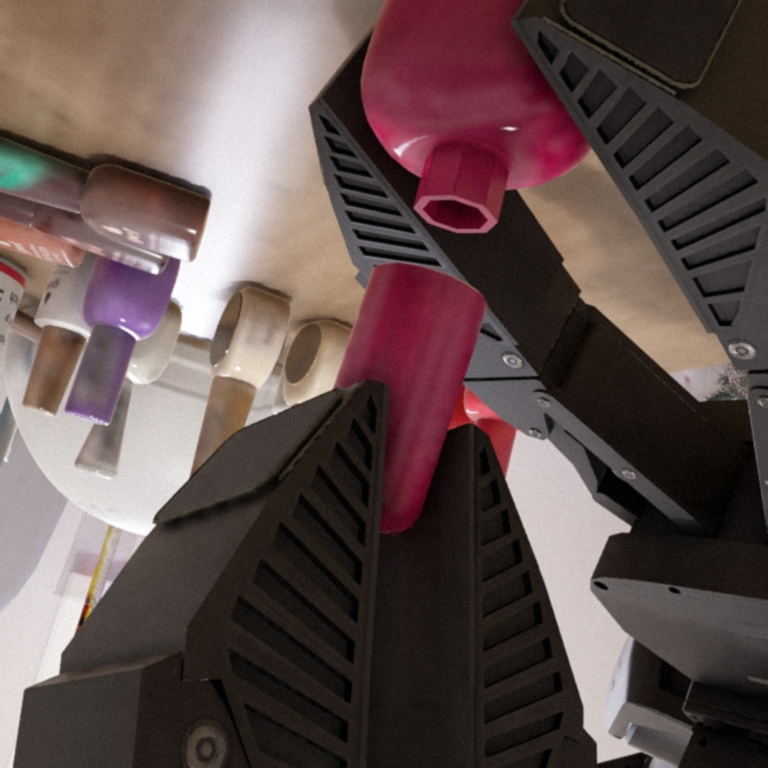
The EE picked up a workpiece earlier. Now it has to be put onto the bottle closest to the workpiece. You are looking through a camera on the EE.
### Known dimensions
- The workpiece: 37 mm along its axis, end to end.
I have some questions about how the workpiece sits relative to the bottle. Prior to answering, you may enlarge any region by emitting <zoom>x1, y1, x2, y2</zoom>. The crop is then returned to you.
<zoom>270, 50, 690, 470</zoom>
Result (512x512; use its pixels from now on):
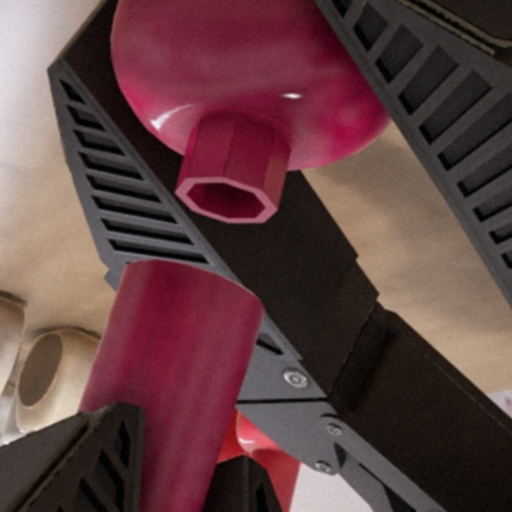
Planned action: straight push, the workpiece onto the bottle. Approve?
No. Tilt the workpiece's rear end 4° to the right and 4° toward the viewer, pivoting on its leading end. Shift the workpiece 1.0 mm to the right and 6.2 mm away from the viewer. Then guide it straight on.
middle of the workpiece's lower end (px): (196, 287)
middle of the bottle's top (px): (226, 201)
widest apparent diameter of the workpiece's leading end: 148 px
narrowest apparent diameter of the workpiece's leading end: 40 px
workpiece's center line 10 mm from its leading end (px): (171, 364)
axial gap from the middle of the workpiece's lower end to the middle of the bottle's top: 14.7 mm
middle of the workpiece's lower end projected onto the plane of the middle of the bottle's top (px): (223, 179)
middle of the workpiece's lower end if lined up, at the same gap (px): (200, 305)
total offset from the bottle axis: 6.2 mm
